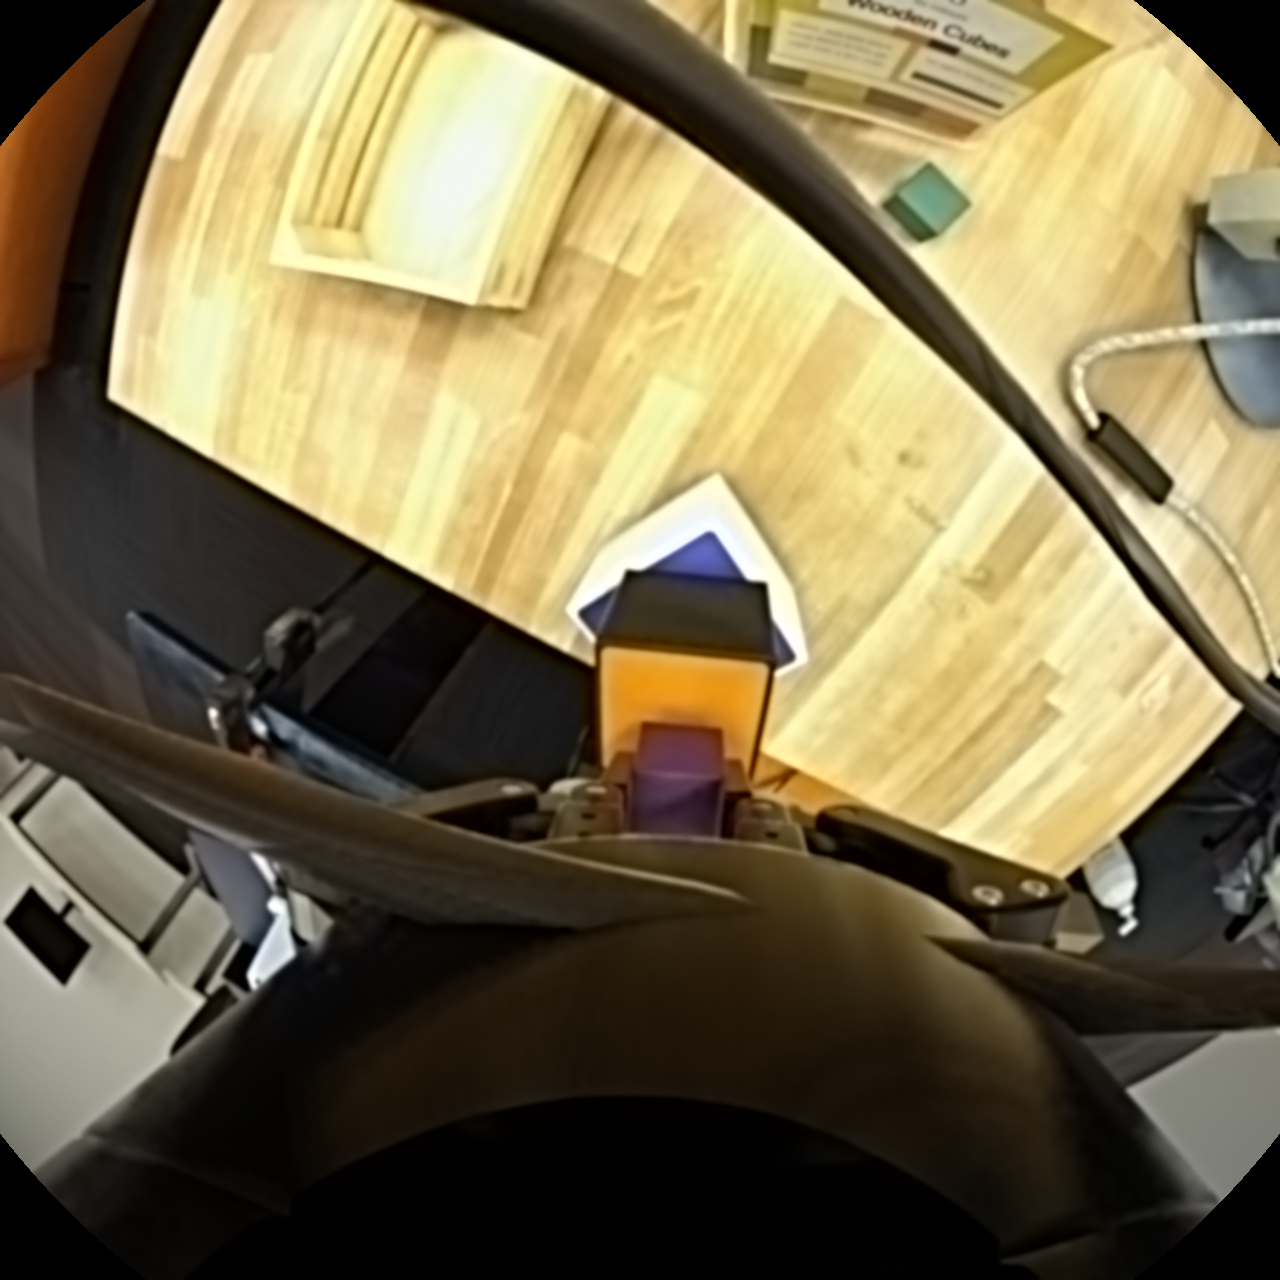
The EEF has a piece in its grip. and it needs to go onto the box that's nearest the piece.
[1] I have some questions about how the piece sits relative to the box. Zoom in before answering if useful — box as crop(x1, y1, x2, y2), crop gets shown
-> crop(470, 500, 820, 850)
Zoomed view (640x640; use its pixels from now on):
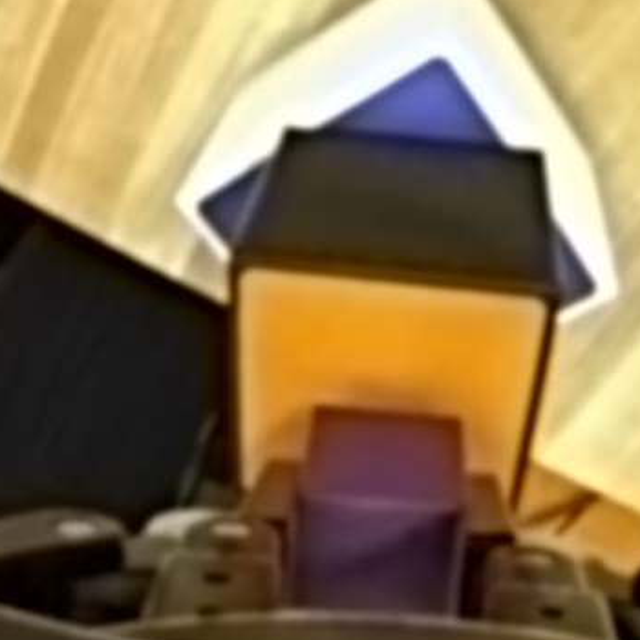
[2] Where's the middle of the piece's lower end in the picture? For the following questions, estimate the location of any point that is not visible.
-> [380, 468]
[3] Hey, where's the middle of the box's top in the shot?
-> [382, 405]
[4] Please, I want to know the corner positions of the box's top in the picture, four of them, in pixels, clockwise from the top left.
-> [225, 254], [565, 289], [515, 531], [230, 498]
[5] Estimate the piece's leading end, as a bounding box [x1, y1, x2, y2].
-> [302, 400, 463, 530]
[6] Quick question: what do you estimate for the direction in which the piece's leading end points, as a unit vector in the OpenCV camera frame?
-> [0.08, -0.42, 0.91]
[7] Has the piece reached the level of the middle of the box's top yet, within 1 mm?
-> No
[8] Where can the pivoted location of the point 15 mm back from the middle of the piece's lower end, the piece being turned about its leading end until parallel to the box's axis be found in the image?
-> [371, 530]
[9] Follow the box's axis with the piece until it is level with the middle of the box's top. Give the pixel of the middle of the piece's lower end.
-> [383, 445]
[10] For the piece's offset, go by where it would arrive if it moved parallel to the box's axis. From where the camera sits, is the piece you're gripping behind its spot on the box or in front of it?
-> Behind
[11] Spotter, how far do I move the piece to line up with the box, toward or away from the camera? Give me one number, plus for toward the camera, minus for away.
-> +9 mm
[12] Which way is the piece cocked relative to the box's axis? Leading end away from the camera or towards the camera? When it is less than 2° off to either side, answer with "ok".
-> Away
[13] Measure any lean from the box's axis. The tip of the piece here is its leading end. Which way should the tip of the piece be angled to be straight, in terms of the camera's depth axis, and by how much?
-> Toward the camera, 6°
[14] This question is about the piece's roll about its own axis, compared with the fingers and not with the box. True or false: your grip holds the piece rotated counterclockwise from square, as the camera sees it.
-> False
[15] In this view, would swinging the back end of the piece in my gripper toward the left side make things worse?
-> No
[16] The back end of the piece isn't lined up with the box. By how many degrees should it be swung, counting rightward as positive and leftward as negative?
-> -3°
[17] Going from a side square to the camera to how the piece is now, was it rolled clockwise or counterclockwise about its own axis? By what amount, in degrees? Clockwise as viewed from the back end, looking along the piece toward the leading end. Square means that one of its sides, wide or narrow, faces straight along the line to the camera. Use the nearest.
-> 4° clockwise
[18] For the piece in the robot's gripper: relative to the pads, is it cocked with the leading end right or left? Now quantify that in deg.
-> 1° left
